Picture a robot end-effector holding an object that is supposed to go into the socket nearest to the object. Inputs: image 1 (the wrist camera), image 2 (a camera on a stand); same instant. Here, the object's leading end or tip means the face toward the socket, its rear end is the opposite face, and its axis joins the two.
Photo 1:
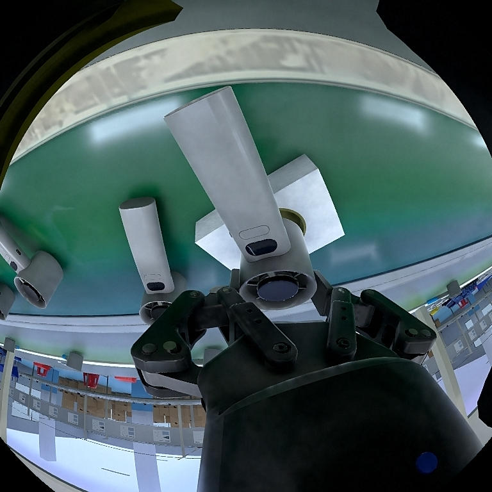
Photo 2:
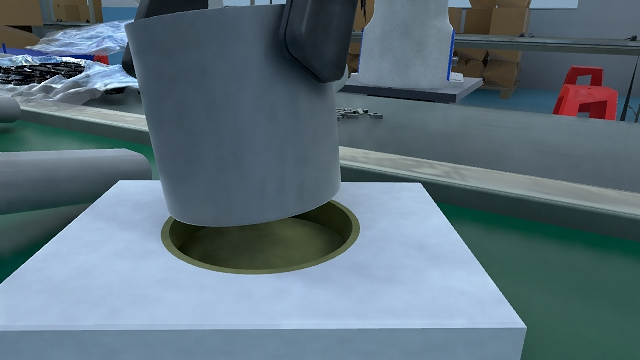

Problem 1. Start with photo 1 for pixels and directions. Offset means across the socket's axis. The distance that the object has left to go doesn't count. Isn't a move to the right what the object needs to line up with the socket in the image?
Yes
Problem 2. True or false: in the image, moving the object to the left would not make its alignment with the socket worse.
False
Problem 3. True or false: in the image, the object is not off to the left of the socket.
False
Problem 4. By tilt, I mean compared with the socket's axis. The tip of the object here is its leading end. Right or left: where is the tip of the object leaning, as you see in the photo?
right
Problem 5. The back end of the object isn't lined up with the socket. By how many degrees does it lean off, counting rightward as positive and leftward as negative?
-7.8°
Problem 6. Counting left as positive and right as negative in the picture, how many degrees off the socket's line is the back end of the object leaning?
7.8°
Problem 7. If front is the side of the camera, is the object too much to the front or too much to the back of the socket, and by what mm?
Too much to the front, 3.0 mm.
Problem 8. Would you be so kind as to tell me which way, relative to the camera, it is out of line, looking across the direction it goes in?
Toward the camera
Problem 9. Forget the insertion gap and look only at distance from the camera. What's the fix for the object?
Move it away from the camera.
